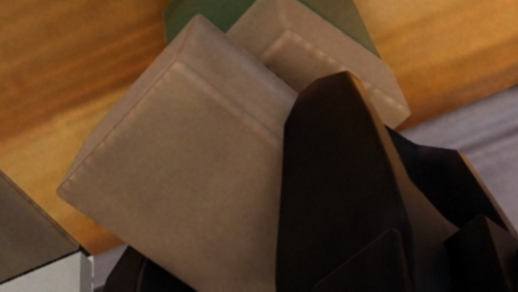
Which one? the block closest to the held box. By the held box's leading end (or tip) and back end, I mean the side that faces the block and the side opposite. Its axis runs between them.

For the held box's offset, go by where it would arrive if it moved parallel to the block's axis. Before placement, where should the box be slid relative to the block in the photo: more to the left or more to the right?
It should be slid more to the right.

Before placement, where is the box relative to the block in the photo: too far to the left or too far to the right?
It's too far to the left.

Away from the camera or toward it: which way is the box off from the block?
away

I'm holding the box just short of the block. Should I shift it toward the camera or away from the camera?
I should shift it toward the camera.

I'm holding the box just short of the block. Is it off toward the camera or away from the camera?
It's off away from the camera.

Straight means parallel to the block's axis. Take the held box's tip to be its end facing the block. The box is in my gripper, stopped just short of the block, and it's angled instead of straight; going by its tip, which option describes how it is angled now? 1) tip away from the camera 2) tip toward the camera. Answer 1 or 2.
1

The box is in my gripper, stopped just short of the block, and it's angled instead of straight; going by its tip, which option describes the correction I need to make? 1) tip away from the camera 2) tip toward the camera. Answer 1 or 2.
2

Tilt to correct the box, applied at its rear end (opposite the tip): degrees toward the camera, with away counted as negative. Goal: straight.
-13°

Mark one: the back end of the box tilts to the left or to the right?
left

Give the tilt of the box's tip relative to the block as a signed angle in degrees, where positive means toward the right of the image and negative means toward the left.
+13°
